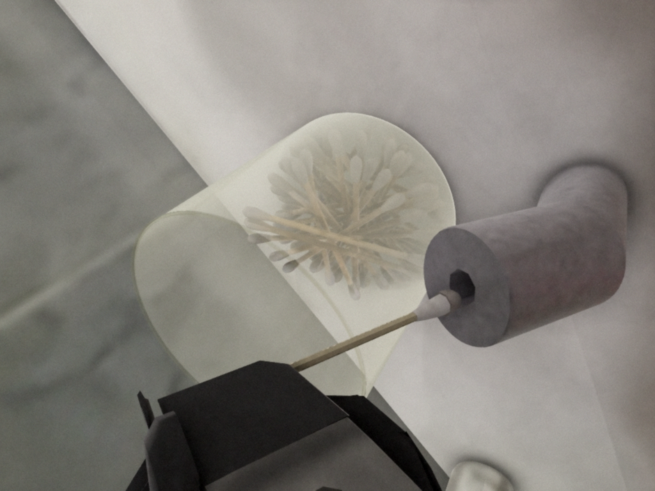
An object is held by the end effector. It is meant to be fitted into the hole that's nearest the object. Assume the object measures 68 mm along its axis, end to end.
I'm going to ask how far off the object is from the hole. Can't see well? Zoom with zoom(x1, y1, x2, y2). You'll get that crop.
zoom(340, 220, 500, 380)
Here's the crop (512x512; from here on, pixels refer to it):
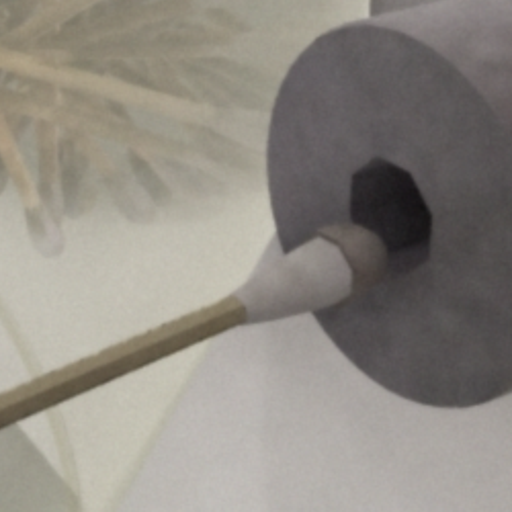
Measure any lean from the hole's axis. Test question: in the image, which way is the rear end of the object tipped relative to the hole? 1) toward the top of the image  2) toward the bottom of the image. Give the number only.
2
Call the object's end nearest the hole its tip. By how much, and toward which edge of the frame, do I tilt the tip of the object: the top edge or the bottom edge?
4° toward the bottom edge
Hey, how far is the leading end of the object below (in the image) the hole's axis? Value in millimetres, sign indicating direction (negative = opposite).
1.9
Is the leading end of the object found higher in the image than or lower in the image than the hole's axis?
Lower
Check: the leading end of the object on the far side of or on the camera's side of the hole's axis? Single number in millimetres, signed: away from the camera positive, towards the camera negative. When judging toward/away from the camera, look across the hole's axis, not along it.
1.5
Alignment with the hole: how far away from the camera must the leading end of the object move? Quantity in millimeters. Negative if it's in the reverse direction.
-1.5
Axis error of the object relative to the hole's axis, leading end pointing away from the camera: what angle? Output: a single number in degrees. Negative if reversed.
1
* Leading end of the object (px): [376, 248]
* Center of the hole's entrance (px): [389, 216]
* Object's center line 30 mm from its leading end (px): [25, 399]
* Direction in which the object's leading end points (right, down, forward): [0.85, -0.26, 0.45]
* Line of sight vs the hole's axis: 51°
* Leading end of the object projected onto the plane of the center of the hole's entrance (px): [386, 246]
